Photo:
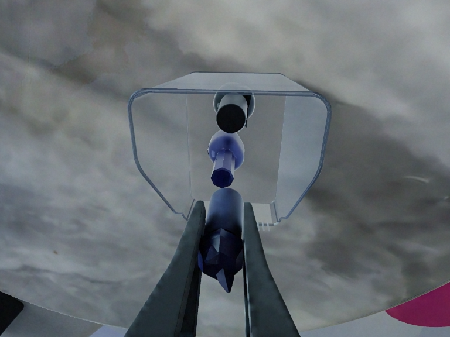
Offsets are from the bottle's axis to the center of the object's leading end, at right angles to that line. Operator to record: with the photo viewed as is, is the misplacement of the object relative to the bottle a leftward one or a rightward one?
Rightward
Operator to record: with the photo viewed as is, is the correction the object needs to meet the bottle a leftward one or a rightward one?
Leftward
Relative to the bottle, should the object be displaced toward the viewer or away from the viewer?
Toward the viewer
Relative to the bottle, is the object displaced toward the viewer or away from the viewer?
Away from the viewer
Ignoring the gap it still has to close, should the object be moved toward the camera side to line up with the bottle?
Yes
